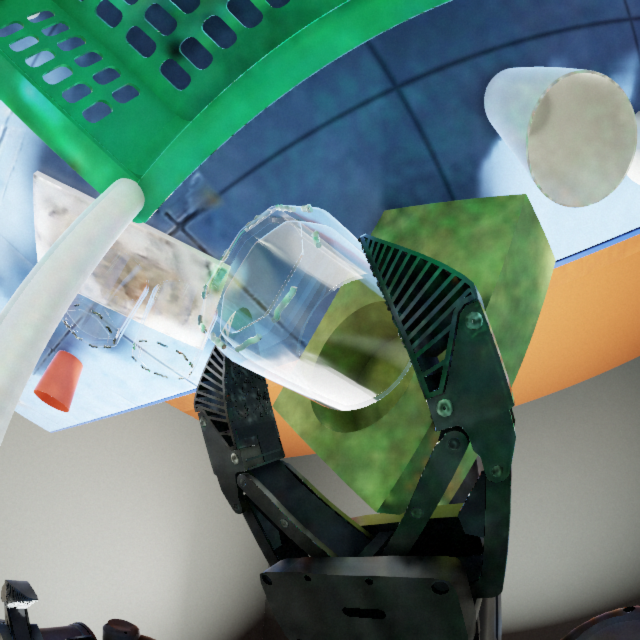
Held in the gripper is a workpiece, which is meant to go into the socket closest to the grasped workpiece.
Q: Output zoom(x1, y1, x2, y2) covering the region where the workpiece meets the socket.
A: zoom(150, 120, 520, 490)
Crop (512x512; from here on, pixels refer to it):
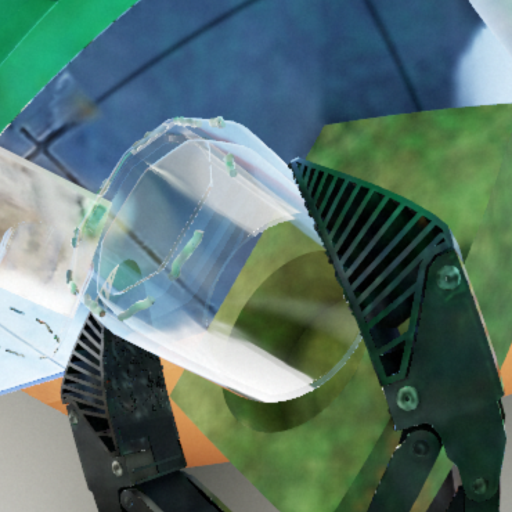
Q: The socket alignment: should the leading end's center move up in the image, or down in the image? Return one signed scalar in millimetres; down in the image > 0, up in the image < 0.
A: 9.0
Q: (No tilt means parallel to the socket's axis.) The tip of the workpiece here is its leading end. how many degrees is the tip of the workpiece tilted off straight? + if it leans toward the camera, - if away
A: -14°
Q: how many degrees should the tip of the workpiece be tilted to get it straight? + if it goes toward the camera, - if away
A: +14°
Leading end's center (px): x=279, y=301
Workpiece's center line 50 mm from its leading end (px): x=187, y=238
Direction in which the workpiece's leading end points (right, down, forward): [0.60, 0.40, 0.69]
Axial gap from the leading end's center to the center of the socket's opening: 12.2 mm
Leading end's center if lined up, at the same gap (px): x=266, y=322
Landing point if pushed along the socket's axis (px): x=301, y=316
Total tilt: 14 deg
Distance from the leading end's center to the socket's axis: 9.0 mm
